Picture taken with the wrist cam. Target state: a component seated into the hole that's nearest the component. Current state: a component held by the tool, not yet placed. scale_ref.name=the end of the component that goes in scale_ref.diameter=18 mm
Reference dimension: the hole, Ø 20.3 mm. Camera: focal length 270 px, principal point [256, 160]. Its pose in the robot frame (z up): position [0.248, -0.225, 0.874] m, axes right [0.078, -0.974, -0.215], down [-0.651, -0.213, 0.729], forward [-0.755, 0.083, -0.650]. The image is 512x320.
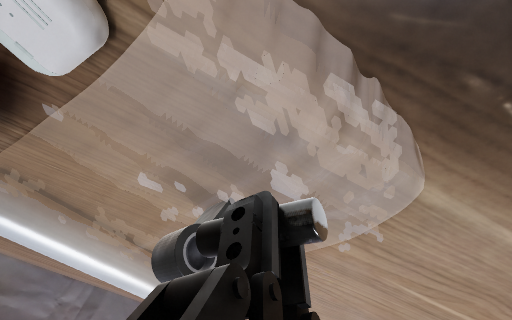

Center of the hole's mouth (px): [201, 252]
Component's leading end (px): [206, 239]
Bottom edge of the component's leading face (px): [209, 257]
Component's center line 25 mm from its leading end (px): [246, 232]
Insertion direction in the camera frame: [-0.68, 0.37, 0.64]
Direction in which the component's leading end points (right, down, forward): [-0.84, 0.28, 0.46]
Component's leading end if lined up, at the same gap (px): [222, 246]
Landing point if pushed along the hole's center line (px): [186, 246]

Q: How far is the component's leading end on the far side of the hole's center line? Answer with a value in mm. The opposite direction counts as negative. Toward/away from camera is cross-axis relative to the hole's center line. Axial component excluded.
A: -9

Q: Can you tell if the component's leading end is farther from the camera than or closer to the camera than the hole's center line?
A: Closer

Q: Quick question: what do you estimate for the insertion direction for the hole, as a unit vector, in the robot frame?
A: [-0.77, 0.64, 0.00]

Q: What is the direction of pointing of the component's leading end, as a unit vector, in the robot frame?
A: [-0.60, 0.80, 0.08]

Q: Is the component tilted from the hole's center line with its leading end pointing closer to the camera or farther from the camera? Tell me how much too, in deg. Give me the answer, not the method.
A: 14 degrees closer

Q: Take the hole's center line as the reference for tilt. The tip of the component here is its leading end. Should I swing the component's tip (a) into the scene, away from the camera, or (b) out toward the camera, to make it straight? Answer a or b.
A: a

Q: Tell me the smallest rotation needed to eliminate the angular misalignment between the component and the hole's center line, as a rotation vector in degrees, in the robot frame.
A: [-3, -4, 14]

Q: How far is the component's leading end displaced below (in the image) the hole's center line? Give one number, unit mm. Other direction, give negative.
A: -5

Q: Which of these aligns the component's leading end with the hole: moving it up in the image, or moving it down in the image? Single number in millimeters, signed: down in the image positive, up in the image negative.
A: 5
